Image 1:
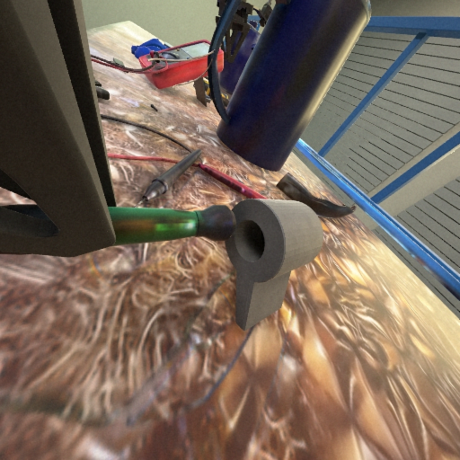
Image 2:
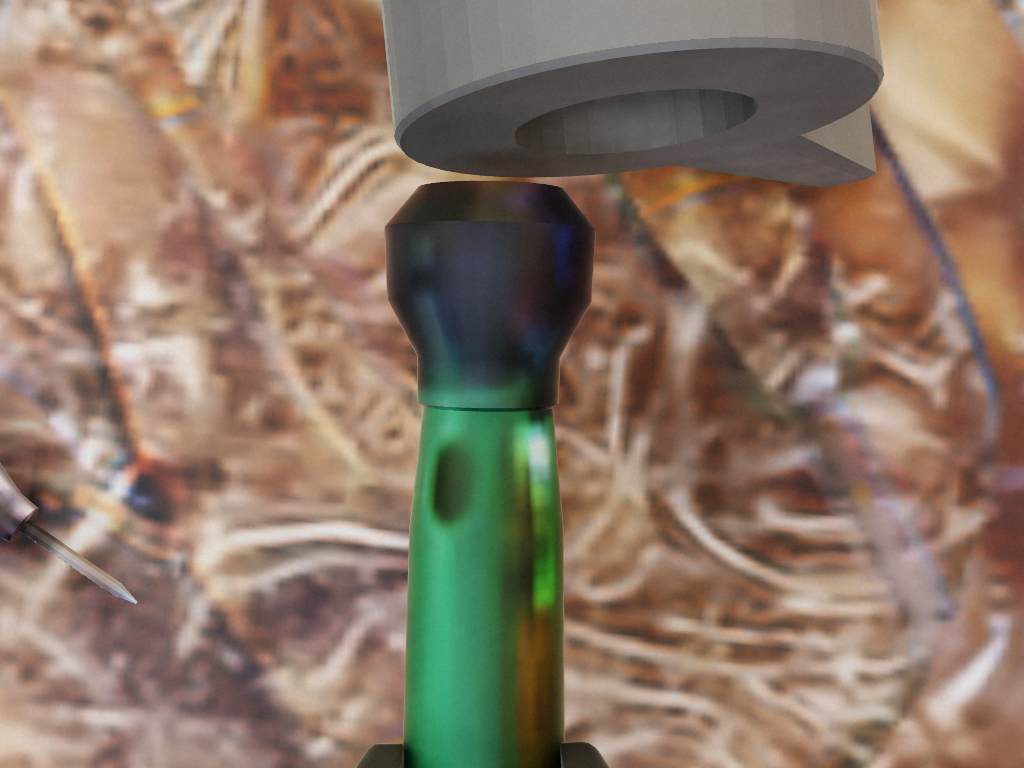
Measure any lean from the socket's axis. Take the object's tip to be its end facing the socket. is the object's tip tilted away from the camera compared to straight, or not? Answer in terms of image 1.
no
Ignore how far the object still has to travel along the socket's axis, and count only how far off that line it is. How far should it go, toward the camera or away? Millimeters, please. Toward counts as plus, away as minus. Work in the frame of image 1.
+8.3 mm
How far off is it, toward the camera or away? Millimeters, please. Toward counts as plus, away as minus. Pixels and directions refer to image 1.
-8.3 mm
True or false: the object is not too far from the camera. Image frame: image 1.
False
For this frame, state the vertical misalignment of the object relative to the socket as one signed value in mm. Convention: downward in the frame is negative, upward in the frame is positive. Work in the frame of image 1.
+10.8 mm
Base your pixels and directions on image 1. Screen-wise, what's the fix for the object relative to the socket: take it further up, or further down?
Take it further down on the screen.
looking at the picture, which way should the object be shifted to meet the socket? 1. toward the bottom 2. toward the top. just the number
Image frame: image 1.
1
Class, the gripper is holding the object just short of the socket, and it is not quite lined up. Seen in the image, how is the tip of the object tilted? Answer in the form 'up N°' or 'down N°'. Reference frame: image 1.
down 2°
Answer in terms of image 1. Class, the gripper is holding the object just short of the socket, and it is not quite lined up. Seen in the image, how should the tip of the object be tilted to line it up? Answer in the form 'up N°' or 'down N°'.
up 2°
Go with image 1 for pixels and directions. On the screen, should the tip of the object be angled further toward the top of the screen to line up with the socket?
Yes
